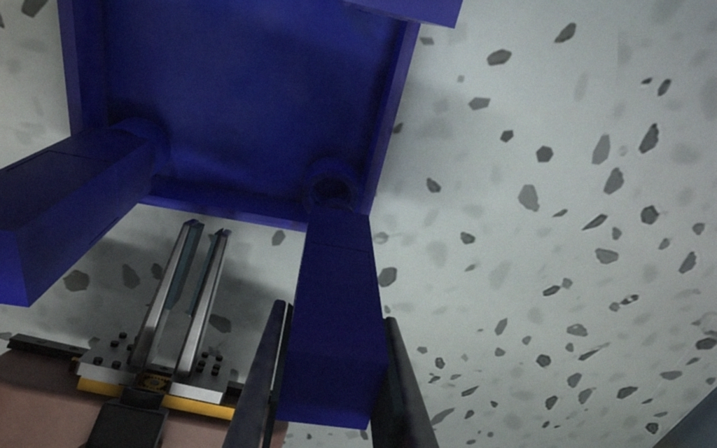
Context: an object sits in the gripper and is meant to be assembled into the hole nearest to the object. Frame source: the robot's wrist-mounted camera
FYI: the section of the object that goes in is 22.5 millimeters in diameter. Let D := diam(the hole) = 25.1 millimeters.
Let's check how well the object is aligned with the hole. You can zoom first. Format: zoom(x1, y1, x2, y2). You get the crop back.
zoom(230, 110, 410, 290)
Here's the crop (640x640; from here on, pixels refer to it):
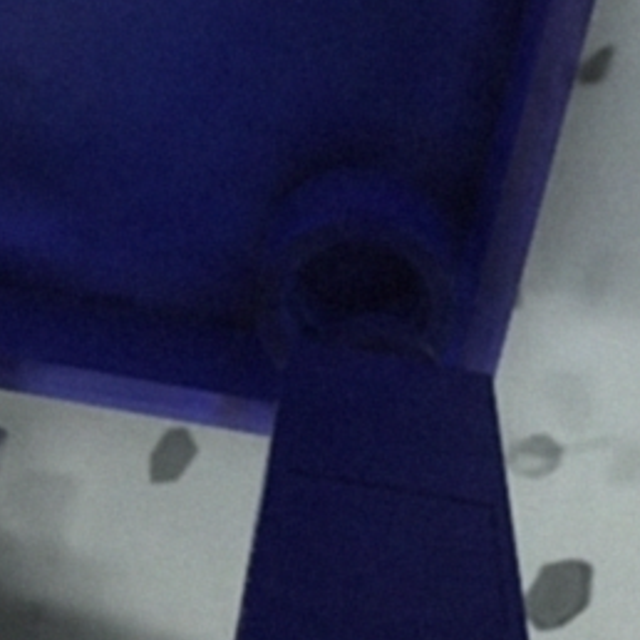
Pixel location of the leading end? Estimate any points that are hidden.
(373, 369)
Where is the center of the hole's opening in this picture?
(355, 314)
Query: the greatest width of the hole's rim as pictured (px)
156 px
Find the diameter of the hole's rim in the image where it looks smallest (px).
141 px
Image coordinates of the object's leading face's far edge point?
(371, 425)
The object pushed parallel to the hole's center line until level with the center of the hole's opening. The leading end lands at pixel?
(373, 363)
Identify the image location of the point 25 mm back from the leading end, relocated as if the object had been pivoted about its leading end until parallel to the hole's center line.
(371, 445)
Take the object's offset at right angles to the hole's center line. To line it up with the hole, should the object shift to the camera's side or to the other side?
the camera's side
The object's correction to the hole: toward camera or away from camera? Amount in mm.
Toward camera, 9 mm.
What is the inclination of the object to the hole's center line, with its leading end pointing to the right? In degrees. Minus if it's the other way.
0
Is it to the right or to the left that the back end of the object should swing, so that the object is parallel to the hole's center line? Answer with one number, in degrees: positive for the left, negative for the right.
0
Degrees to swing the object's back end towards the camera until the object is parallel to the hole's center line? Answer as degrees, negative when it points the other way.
-1
